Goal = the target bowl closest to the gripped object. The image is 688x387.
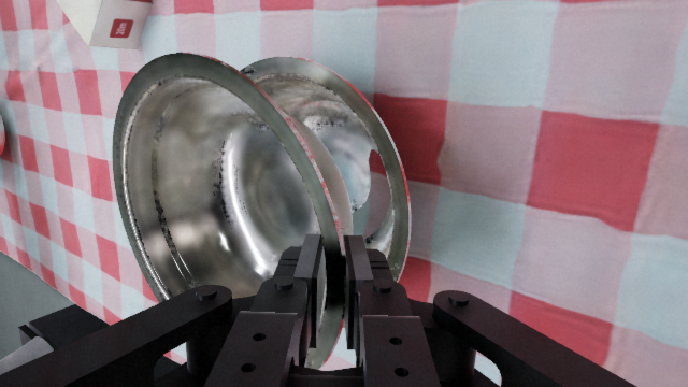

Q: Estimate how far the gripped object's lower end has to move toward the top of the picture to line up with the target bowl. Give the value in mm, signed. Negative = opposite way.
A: -0.1
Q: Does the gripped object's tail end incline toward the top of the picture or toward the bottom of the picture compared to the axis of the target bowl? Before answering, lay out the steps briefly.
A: Leading end at (284, 200)
30 mm back along its center line: (234, 221)
If it were straight, that would be at (234, 217)
The difference has a component of 4.0 px toward the bottom of the picture
At about 2.43 px/mm, that's 4.0 / 2.43 = 1.6 mm
Its tail end leans asin(1.6 / 30) = 3° that way, so its leading end points toward the top of the picture
Final answer: down
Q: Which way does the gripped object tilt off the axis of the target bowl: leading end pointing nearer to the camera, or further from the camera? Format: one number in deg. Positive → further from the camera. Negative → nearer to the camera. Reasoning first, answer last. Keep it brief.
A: If it were straight, the gripped object would be seen about 47° from end-on
It's seen about 48° from end-on
Its tail end leans 48 - 47 = 1° further from the camera, so its leading end points nearer to the camera
Final answer: -1
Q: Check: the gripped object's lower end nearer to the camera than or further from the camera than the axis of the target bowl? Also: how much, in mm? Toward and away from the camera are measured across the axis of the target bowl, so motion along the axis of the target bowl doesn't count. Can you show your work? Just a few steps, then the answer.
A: Leading end at (284, 200), target bowl at (287, 199)
Gap along the axis ≈ 7.6 mm
Pushed straight in, it lands at (295, 196)
Its miss has a component of 8.6 px nearer to the camera
Scale that way ≈ 1.46 px/mm
Offset = 8.6 / 1.46 = 5.9 mm
Final answer: 5.9 mm nearer
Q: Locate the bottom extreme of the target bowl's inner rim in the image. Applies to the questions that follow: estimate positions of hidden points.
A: (327, 316)
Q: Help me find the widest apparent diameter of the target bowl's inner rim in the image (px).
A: 251
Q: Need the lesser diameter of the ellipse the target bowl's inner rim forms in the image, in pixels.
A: 177
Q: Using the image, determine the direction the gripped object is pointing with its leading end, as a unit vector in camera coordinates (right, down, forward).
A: [0.59, -0.28, 0.75]
